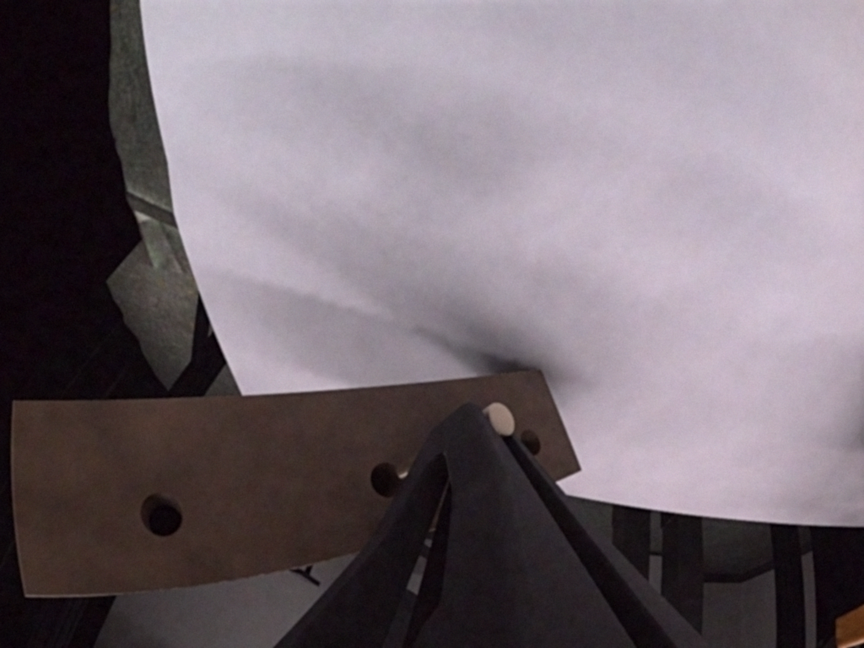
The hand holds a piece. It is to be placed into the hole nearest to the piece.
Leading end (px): (403, 471)
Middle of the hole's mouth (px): (387, 480)
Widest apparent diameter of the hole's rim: 36 px
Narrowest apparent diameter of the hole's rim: 32 px
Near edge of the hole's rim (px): (372, 487)
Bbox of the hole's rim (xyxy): [370, 462, 403, 497]
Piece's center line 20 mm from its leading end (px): (446, 449)
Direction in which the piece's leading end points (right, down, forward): [-0.59, 0.53, 0.61]
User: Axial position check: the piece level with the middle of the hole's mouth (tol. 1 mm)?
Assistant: No
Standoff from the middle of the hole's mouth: 10.1 mm
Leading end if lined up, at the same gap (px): (402, 472)
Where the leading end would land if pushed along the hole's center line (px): (387, 478)
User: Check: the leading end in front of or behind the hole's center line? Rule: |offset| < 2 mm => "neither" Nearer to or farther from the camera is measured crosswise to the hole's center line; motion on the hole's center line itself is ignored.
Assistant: neither
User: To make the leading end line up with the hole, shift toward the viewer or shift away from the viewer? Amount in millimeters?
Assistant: Toward, 0.4 mm
